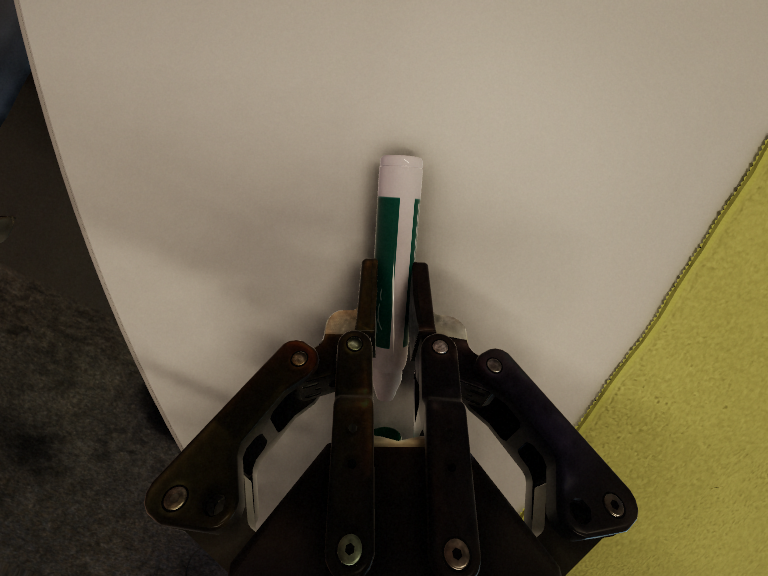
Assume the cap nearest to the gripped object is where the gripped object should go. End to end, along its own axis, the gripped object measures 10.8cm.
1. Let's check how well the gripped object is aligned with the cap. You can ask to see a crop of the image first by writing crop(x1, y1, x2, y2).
crop(300, 290, 500, 490)
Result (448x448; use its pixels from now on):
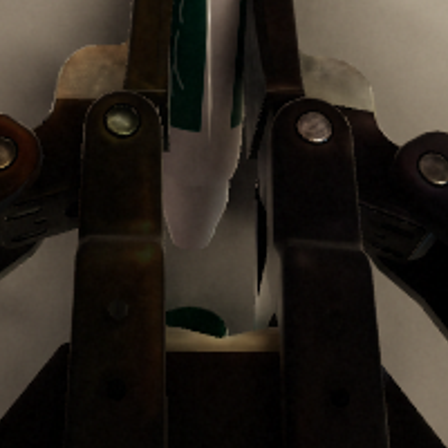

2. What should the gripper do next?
Swing the gripped object's back end 3° to the left, pivoting on its leading end. Shift the gripped object 2 mm toward the viewer. Then guide it straight in.

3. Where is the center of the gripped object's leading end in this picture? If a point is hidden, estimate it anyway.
(190, 239)

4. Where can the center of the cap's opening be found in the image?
(189, 328)

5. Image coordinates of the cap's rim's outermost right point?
(223, 328)

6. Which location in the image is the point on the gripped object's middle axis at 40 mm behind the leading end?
(202, 61)

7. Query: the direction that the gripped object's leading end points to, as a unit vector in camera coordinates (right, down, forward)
[-0.06, 0.97, 0.24]

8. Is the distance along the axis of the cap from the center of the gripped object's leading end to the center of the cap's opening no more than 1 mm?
No

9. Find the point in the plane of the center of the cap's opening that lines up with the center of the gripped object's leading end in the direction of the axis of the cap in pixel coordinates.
(190, 323)

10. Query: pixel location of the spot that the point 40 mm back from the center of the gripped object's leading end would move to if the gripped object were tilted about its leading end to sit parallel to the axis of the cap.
(191, 60)

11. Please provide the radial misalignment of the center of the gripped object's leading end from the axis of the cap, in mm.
2 mm
